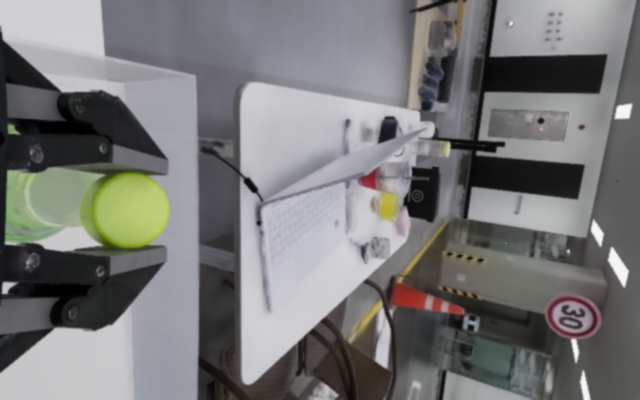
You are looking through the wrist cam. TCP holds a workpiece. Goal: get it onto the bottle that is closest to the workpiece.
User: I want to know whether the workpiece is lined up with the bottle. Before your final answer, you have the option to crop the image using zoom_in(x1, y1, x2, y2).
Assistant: zoom_in(0, 110, 200, 310)
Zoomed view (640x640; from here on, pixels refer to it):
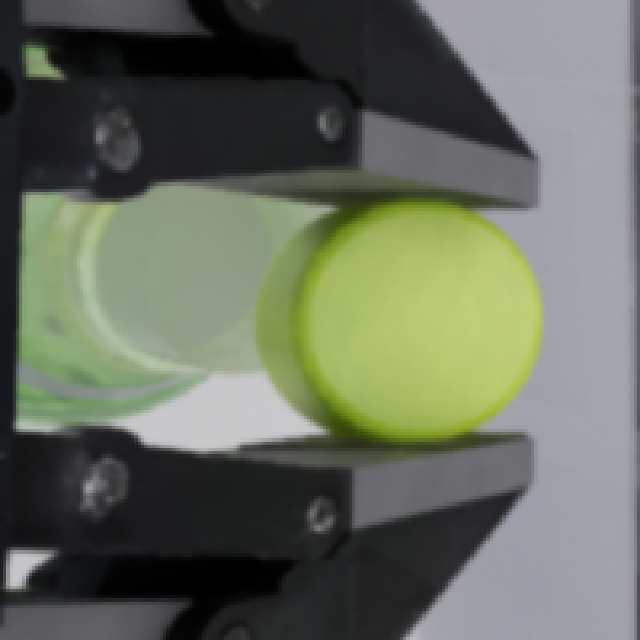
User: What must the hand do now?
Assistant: Tilt the workpiece's tail end 5.8° down in the image and 16.0° away from the camera, pivoting on its leading end. Shift the workpiece 0.2 cm up in the image and 0.6 cm toward the camera. Then push it straight on.
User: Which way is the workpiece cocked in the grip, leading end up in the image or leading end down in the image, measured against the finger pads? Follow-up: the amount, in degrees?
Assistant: 0.2° up
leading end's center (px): (388, 321)
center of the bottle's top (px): (253, 277)
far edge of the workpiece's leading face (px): (502, 343)
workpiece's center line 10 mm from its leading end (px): (422, 320)
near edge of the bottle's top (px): (148, 252)
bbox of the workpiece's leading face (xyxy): [252, 201, 504, 440]
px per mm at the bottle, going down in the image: 7.9
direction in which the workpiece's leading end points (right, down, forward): [-0.76, 0.02, 0.65]
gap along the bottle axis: 1.9 cm
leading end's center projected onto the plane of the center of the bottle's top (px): (293, 298)
